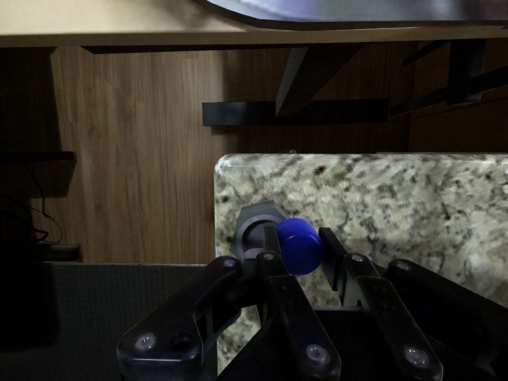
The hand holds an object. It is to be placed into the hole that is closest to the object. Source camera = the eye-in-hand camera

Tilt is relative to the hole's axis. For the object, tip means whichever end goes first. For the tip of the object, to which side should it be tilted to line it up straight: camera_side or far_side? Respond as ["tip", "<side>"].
["tip", "far_side"]

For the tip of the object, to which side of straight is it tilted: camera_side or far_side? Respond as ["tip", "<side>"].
["tip", "camera_side"]

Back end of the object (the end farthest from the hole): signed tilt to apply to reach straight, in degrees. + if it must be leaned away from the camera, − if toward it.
-7°

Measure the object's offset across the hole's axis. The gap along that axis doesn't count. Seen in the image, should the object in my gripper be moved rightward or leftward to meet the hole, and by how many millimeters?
Leftward, 19.6 mm
